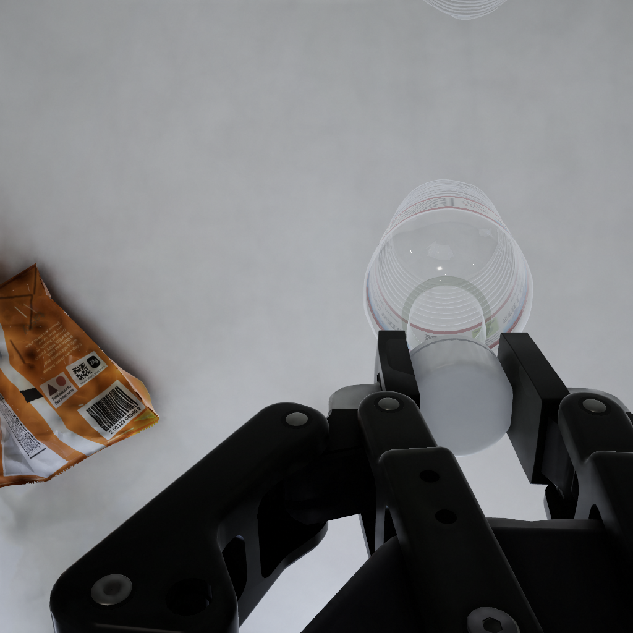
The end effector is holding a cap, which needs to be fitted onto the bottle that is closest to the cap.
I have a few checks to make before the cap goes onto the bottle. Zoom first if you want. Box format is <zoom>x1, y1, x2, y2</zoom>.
<zoom>330, 180, 600, 450</zoom>
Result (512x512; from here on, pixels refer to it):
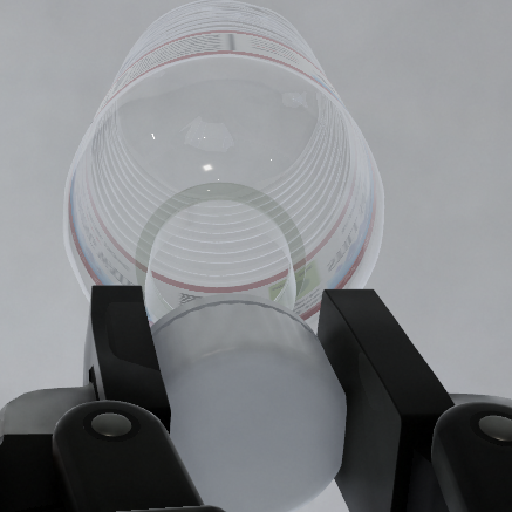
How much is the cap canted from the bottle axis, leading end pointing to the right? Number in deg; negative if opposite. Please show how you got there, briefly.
Leading end at [225, 385]
10 mm back along its center line: [238, 420]
If it were straight, that would be at [226, 414]
The difference has a component of 11.5 px to the right
At about 7.74 px/mm, that's 11.5 / 7.74 = 1.5 mm
Its tail end leans asin(1.5 / 10) = 9° that way, so its leading end points to the left
=> -9
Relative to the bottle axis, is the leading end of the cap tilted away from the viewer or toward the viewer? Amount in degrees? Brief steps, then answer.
Leading end at [225, 385]
10 mm back along its center line: [238, 420]
If it were straight, that would be at [226, 414]
The difference has a component of 6.4 px away from the viewer
At about 6.96 px/mm, that's 6.4 / 6.96 = 0.9 mm
Its tail end leans asin(0.9 / 10) = 5° that way, so its leading end points toward the viewer
=> Toward, 5 degrees
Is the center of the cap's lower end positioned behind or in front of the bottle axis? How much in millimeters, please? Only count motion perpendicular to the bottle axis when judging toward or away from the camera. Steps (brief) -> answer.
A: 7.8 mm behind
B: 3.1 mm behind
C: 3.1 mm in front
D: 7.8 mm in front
Leading end at [225, 385], bottle at [219, 266]
Gap along the axis ≈ 46.2 mm
Pushed straight on, it lands at [222, 282]
Its miss has a component of 16.7 px away from the viewer
Scale that way ≈ 5.41 px/mm
Offset = 16.7 / 5.41 = 3.1 mm
=> B
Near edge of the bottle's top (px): [216, 183]
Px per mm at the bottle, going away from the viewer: 5.4
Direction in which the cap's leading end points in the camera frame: [0.03, -0.37, 0.93]
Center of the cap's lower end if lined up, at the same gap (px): [221, 364]
